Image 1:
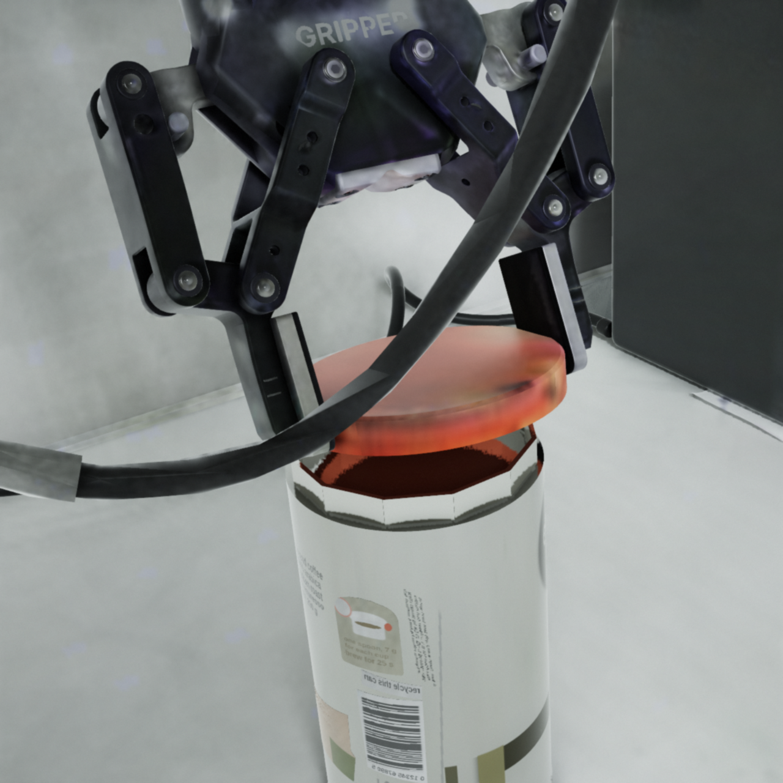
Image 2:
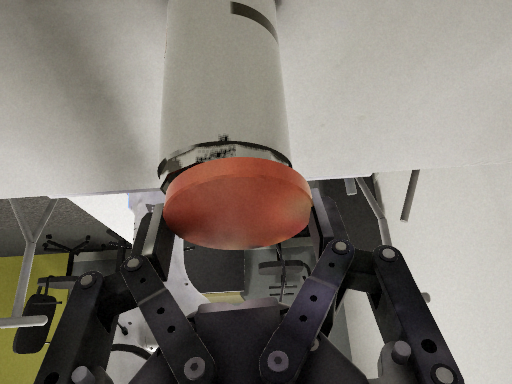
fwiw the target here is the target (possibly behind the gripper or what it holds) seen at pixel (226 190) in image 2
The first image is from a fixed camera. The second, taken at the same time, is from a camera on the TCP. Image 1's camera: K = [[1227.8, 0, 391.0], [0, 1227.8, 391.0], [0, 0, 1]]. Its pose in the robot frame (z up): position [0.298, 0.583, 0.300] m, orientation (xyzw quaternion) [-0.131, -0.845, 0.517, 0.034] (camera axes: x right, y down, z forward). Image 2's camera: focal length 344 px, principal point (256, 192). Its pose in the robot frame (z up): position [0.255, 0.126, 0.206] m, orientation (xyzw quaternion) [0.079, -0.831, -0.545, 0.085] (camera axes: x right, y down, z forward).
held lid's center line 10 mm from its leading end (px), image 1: (424, 368)
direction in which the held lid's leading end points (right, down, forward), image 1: [0.16, 0.94, 0.31]
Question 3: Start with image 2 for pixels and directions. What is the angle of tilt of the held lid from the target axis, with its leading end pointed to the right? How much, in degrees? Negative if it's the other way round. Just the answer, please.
0
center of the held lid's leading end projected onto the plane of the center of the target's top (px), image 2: (238, 189)
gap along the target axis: 7.2 mm
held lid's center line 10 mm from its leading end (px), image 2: (239, 219)
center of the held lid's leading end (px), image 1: (430, 402)
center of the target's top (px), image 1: (411, 431)
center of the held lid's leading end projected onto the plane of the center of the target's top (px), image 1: (431, 425)
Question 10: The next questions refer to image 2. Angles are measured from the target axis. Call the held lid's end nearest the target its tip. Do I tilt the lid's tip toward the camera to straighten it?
Yes.
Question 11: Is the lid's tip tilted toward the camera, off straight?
No.
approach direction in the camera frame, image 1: [0.08, 0.88, 0.46]
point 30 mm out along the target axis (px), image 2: (228, 245)
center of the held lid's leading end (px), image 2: (239, 202)
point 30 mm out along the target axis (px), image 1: (403, 334)
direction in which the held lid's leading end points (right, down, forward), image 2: [-0.06, -0.83, 0.55]
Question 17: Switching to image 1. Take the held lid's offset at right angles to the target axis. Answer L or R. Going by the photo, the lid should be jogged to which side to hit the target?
L
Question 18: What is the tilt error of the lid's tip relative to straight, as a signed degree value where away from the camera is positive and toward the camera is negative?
-9°
